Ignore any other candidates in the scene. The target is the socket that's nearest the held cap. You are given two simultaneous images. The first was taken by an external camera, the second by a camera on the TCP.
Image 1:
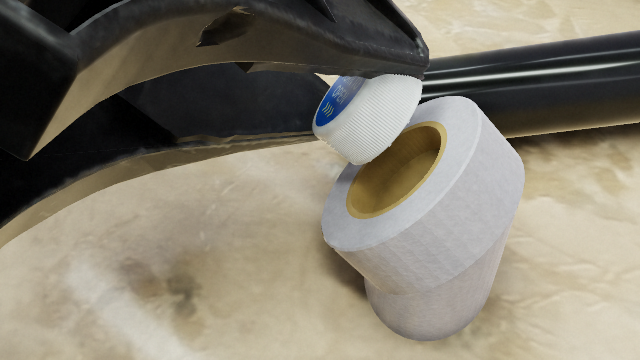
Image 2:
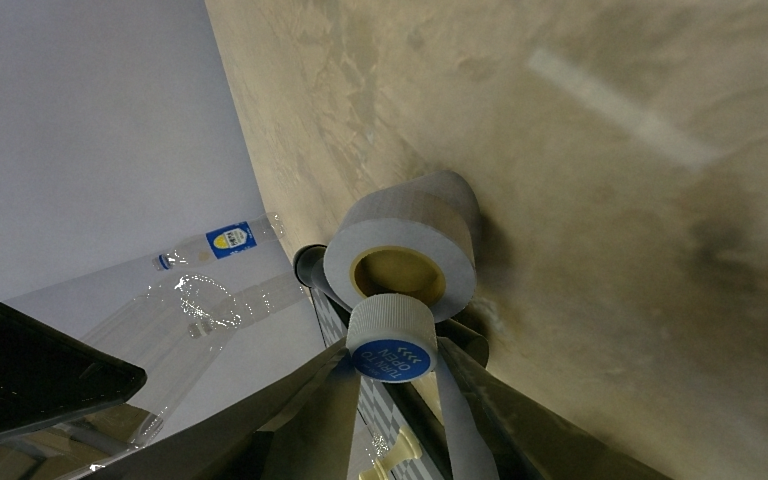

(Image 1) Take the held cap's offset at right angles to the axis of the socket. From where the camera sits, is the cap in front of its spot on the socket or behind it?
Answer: behind
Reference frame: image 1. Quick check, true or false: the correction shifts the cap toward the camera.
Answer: True
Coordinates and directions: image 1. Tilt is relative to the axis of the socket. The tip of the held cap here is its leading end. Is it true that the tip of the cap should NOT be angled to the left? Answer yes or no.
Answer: no
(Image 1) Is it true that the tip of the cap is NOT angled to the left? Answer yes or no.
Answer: yes
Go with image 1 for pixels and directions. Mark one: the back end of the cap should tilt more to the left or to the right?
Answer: right
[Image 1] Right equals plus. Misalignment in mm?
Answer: 7 mm
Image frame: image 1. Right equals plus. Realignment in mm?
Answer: -7 mm
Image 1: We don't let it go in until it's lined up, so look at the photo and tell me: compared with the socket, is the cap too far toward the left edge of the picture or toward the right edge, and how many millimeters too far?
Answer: Toward the right edge, 7 mm
